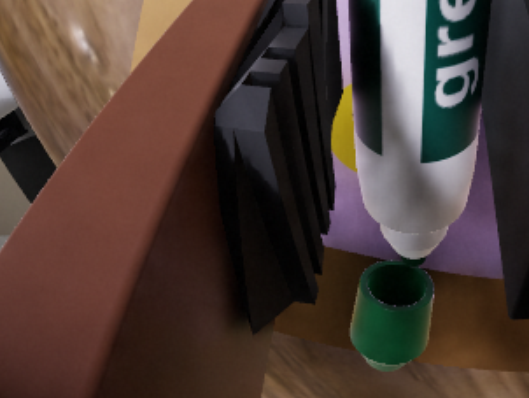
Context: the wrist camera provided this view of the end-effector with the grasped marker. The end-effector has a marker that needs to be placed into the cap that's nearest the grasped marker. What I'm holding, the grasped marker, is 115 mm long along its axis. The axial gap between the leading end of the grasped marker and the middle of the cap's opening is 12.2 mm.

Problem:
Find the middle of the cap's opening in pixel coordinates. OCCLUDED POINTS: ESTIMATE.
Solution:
(397, 284)
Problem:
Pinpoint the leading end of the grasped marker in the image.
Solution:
(413, 264)
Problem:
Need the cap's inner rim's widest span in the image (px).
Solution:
59
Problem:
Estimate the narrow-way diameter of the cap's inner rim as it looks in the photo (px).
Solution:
40
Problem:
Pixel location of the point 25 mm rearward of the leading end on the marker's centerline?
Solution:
(415, 178)
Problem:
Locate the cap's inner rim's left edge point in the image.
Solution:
(367, 278)
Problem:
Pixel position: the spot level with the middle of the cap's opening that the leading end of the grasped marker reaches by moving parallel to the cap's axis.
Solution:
(406, 303)
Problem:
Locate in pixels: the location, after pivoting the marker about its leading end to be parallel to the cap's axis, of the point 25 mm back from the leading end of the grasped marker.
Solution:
(431, 161)
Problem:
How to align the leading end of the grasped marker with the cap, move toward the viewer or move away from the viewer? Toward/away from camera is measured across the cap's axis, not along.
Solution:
Away
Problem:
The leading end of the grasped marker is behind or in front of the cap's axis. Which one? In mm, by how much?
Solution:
5.4 mm in front
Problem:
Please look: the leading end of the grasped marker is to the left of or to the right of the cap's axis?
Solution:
Right
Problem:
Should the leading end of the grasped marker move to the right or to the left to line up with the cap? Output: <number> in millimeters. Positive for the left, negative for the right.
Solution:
2.5
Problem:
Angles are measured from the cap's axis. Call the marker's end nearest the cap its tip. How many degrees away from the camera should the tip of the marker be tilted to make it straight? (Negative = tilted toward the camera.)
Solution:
-12°
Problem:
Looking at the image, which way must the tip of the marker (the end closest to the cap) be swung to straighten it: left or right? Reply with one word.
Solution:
left
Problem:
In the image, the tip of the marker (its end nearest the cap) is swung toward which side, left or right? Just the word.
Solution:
right
